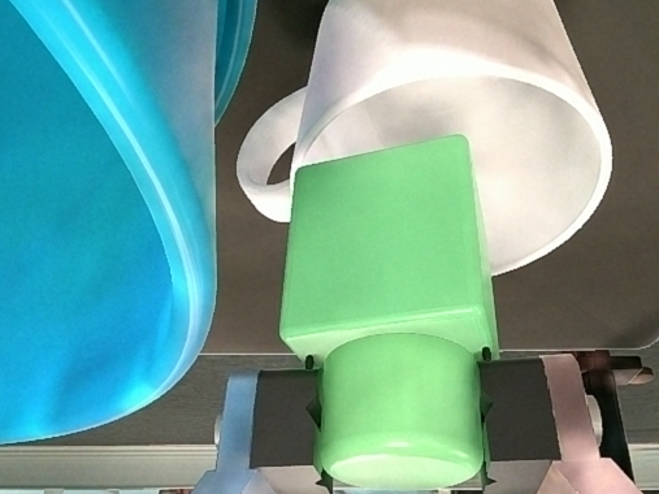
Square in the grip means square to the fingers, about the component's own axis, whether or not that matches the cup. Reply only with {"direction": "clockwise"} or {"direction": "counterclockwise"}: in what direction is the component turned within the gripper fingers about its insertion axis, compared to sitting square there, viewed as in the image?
{"direction": "counterclockwise"}
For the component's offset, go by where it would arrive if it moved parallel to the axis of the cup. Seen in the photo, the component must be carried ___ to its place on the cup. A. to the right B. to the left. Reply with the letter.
A
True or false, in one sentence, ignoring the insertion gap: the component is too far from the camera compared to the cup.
False, it is not too far from the camera.
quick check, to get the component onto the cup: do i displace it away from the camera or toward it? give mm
away from the camera, 3.2 mm
